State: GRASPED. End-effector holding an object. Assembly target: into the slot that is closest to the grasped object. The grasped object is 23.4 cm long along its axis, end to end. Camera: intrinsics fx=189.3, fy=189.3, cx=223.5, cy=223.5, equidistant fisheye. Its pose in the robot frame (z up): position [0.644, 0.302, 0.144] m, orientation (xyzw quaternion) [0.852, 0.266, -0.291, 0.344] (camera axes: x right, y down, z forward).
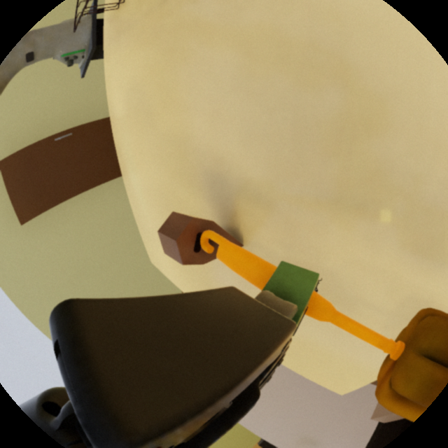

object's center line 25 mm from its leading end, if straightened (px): (224, 244)

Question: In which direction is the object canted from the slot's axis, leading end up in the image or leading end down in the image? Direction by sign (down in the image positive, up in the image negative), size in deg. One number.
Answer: -8

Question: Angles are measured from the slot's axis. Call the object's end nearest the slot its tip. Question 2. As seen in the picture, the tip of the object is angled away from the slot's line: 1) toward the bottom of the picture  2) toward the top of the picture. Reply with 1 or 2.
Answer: 2
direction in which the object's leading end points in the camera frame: [-0.64, -0.32, 0.70]

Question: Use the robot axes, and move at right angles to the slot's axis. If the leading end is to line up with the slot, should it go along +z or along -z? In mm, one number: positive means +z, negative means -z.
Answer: 3.2
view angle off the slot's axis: 42°
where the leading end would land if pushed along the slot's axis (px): (200, 235)
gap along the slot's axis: 2.9 mm
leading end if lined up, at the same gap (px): (200, 243)
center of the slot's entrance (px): (198, 242)

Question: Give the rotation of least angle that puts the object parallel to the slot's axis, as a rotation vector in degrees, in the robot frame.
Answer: [-4, 6, 5]
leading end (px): (202, 236)

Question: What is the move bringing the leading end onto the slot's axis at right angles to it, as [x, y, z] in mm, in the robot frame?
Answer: [2.8, -4.1, 3.2]
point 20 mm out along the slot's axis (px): (215, 249)

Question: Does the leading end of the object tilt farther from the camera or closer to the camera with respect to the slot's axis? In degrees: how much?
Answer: 1° farther
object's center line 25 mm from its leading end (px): (222, 249)
